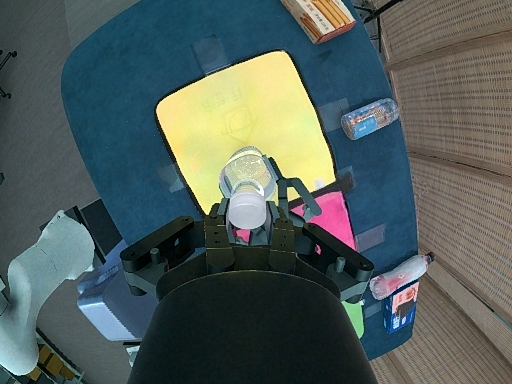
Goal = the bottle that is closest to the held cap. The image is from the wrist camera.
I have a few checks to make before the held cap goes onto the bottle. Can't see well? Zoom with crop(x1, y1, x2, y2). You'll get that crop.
crop(200, 160, 300, 260)
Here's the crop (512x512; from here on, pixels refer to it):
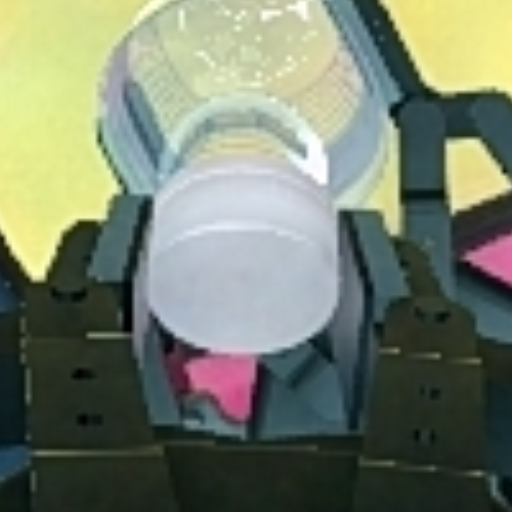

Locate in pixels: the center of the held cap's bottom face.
[244, 222]

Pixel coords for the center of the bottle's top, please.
[241, 198]

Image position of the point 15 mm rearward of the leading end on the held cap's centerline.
[242, 287]

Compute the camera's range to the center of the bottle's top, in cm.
20.3 cm

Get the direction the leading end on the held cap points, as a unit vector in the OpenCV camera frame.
[-0.01, -0.66, 0.75]

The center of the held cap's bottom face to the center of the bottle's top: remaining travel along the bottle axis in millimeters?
Unclear from this far: probably 0 to 21 mm. A closer look would settle it.

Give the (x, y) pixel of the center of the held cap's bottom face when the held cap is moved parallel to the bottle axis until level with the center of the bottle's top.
[244, 208]

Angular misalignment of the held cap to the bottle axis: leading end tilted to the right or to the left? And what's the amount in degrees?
Right, 1 degree

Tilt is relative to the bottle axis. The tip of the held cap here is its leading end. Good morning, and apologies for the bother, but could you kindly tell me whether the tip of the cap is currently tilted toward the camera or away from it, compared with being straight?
Toward

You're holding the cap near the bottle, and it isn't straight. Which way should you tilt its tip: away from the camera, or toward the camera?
away

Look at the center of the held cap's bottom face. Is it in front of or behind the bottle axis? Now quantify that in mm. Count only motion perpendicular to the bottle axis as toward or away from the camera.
Behind, 1.9 mm
